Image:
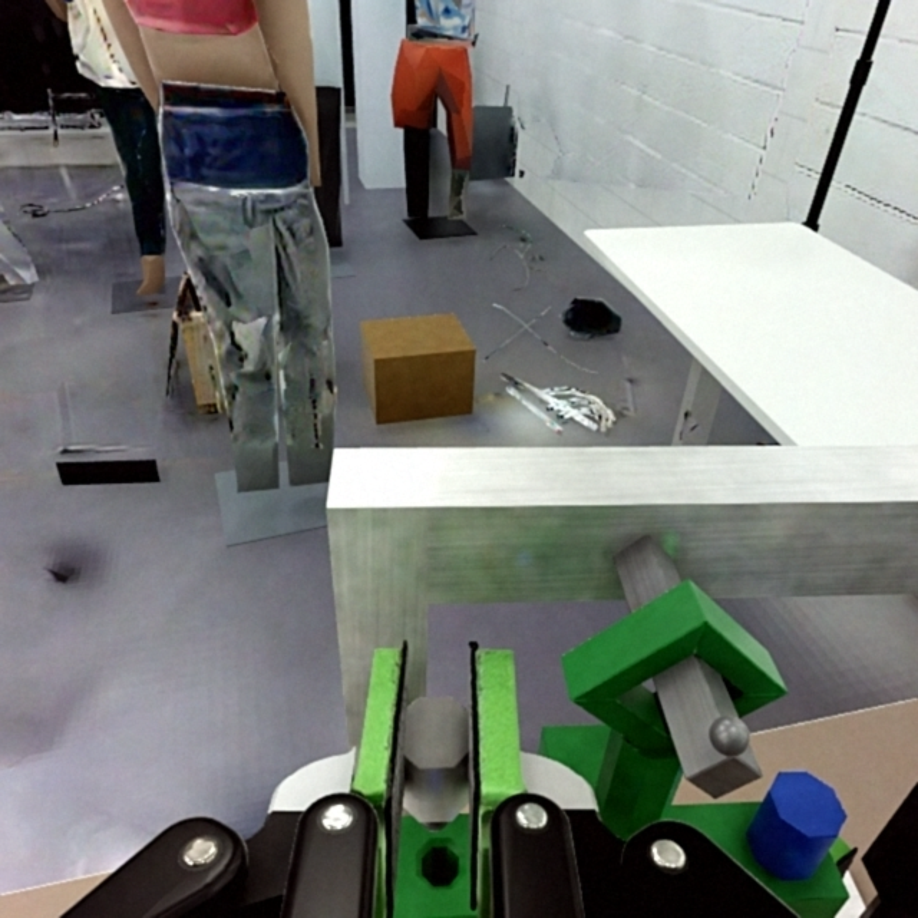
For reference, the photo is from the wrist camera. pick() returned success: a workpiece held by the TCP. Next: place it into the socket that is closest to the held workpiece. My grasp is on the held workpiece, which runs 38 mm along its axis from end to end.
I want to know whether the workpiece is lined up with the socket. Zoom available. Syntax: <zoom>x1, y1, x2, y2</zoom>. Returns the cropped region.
<zoom>330, 698, 550, 918</zoom>
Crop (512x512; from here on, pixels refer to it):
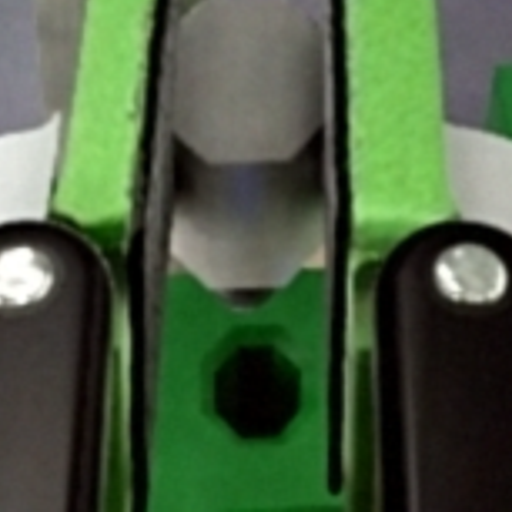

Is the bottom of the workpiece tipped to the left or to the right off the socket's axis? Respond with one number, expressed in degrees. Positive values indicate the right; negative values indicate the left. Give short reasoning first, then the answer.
Bottom at (244, 293)
30 mm back along its center line: (245, 126)
If it were straight, that would be at (249, 117)
The difference has a component of 3.6 px to the left
At about 11.45 px/mm, that's 3.6 / 11.45 = 0.3 mm
Its upper end leans asin(0.3 / 30) = 1° that way, so its bottom points to the right
So: 1

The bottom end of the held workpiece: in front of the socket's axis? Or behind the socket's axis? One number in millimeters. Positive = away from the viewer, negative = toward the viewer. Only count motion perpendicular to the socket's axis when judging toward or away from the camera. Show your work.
Bottom at (244, 293), socket at (258, 383)
Gap along the axis ≈ 14.9 mm
Pushed straight in, it lands at (242, 368)
Its miss has a component of 14.8 px away from the viewer
Scale that way ≈ 10.04 px/mm
Offset = 14.8 / 10.04 = 1.5 mm
So: 1.5

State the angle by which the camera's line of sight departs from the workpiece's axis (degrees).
26°

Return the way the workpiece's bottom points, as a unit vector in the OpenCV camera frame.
[-0.02, 0.79, 0.61]

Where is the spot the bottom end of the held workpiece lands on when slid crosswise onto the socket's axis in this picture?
(261, 309)

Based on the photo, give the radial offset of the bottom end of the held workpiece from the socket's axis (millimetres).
2.3 mm
